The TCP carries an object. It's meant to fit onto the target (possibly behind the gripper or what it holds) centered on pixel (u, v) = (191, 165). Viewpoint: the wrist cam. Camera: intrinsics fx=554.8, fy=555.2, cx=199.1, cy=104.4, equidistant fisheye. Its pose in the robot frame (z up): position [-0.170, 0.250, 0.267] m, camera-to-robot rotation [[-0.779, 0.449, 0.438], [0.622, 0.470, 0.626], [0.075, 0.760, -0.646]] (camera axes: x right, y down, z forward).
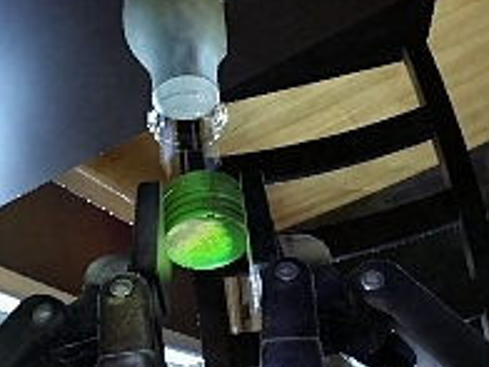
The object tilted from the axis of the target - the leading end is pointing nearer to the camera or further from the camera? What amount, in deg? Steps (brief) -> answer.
If it were straight, the object would be seen about 60° from end-on
It's seen about 49° from end-on
Its back end leans 60 - 49 = 11° nearer to the camera, so its leading end points further from the camera
Final answer: further, 11°
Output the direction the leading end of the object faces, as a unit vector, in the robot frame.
[0.12, 0.15, -0.98]
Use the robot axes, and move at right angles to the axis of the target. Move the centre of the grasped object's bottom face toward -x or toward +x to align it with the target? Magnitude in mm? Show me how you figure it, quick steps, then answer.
Move to the right ≈ -2.5 mm, along [-0.81, 0.59, 0.00]
Move further from the camera ≈ 12.4 mm, along [0.59, 0.81, 0.00]
x: -2.5 × -0.81 + 12.4 × 0.59 = 9.3 mm
Final answer: +x, 9.3 mm
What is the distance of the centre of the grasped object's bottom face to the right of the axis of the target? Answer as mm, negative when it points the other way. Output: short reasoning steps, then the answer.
Leading end at (202, 199), target at (191, 165)
Gap along the axis ≈ 21.1 mm
Pushed straight on, it lands at (197, 143)
Its miss has a component of 7.6 px to the right
Scale that way ≈ 2.99 px/mm
Offset = 7.6 / 2.99 = 2.5 mm
Final answer: 2.5
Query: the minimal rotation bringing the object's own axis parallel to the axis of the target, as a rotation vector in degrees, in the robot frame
[-9, 7, 0]
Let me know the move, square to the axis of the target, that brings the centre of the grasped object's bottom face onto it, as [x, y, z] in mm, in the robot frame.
[9.4, 8.5, 0.0]
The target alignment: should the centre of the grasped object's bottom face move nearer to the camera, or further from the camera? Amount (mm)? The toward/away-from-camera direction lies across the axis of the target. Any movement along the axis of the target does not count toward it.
further, 12.4 mm
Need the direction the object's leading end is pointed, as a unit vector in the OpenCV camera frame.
[-0.07, -0.62, 0.78]
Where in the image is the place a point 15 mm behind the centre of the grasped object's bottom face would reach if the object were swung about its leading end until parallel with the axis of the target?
(206, 243)
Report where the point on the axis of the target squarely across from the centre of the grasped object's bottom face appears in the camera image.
(195, 219)
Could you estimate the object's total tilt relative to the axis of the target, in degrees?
11°
